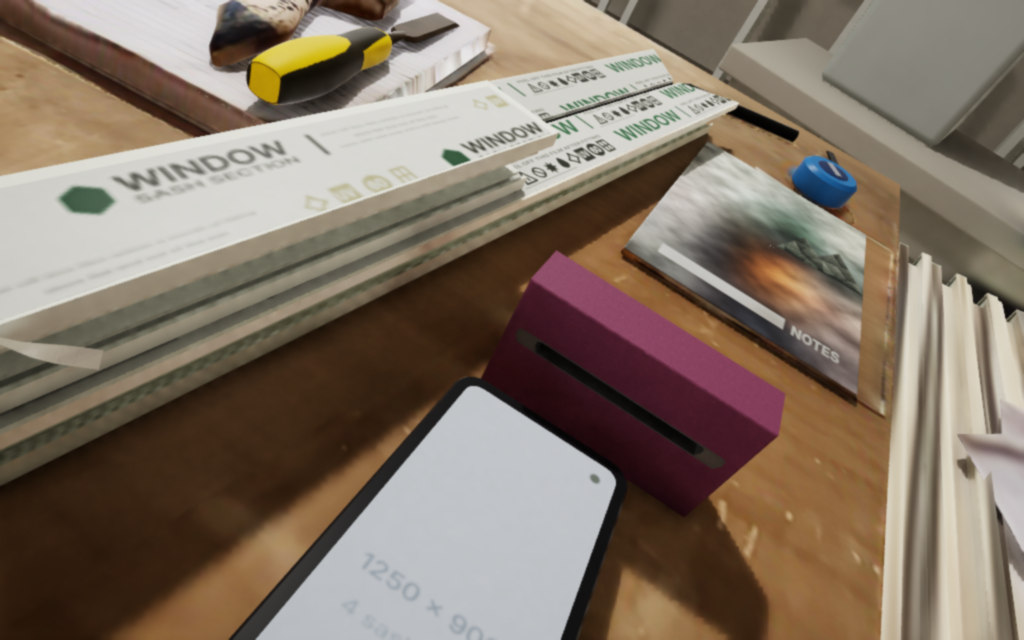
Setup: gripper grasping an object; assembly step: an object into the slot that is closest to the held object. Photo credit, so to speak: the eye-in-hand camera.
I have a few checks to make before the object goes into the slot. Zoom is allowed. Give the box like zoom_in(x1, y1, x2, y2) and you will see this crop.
zoom_in(380, 160, 860, 640)
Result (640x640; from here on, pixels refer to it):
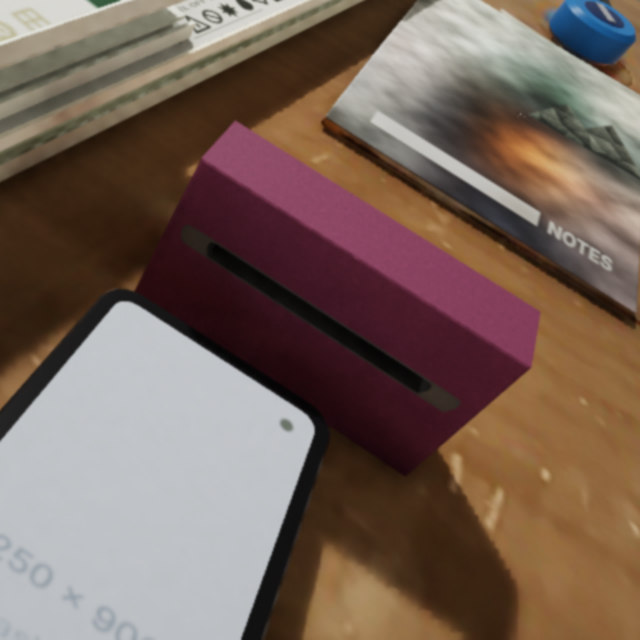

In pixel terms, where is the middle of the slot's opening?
(315, 317)

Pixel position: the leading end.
(221, 352)

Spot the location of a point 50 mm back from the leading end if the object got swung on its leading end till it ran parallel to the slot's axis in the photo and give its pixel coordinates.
(150, 467)

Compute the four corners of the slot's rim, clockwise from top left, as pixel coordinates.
(210, 240), (433, 385), (422, 396), (203, 253)

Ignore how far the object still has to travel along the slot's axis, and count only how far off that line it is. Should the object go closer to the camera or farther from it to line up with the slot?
Closer

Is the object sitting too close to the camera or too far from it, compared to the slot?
Too far

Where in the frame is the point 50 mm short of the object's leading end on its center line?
(161, 456)

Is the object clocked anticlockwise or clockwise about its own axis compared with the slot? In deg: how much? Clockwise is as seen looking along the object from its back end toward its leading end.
0°

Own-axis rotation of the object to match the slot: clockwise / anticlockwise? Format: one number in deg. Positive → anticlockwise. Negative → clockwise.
0

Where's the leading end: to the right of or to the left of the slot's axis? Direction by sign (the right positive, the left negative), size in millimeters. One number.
-20.5

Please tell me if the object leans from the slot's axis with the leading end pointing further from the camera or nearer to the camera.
Further

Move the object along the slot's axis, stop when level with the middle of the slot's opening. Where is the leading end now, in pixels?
(245, 313)
